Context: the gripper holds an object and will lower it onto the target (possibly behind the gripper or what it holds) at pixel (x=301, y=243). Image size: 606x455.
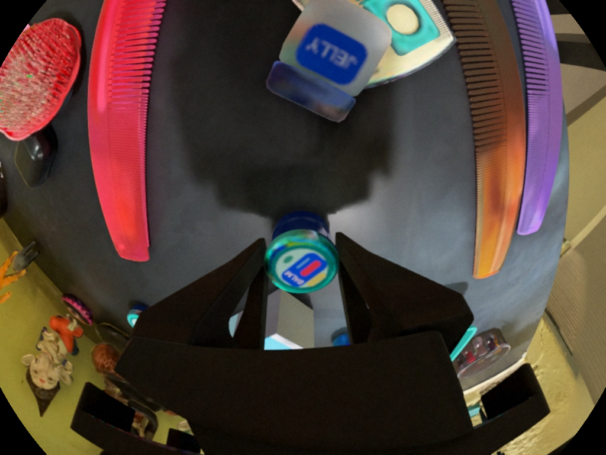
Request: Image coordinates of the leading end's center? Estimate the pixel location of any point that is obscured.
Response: (301,260)

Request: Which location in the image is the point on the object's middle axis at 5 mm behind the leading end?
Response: (301,267)

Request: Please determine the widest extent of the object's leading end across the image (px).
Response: 73 px

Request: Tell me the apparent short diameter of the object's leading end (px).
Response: 56 px

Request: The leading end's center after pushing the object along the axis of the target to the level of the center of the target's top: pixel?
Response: (302,237)

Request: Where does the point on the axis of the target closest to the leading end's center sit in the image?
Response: (300,266)

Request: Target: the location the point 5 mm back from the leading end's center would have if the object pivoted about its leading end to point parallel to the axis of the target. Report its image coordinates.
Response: (301,267)

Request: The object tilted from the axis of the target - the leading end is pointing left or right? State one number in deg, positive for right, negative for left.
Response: -2

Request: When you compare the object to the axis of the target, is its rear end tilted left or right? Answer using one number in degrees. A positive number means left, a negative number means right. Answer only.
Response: -2

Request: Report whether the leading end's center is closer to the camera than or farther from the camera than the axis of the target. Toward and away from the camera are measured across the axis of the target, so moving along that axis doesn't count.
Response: closer

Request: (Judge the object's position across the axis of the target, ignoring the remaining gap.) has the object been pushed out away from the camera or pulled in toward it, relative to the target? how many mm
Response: pulled in toward the camera, 4.2 mm
